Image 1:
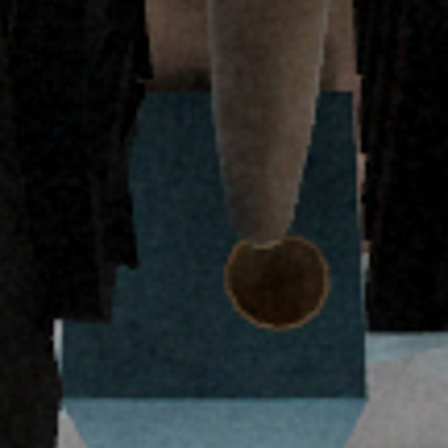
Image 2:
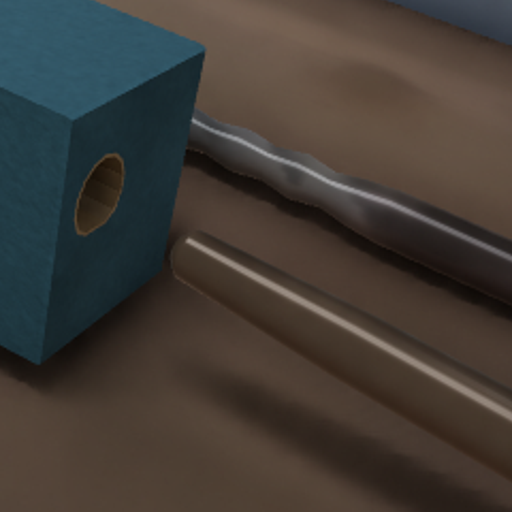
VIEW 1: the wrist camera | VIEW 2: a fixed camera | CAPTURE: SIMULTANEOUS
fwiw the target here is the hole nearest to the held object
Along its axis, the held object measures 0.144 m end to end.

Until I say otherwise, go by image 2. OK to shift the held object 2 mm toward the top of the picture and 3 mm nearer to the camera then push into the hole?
Not yet. Swing the held object's back end 4° toward the top of the picture and 3° nearer to the camera, pivoting on its leading end. Then make that move, and guide it straight in.
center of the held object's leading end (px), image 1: (260, 218)
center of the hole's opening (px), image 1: (276, 279)
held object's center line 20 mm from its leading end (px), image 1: (263, 118)
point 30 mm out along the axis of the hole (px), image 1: (288, 173)
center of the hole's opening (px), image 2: (100, 194)
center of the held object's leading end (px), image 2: (176, 247)
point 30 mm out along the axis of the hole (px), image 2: (347, 310)
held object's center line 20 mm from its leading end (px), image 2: (336, 337)
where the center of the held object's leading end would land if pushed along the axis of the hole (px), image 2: (105, 213)
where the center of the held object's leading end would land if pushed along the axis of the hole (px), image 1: (258, 248)

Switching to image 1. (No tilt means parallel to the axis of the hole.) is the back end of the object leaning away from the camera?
yes

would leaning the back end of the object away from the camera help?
no
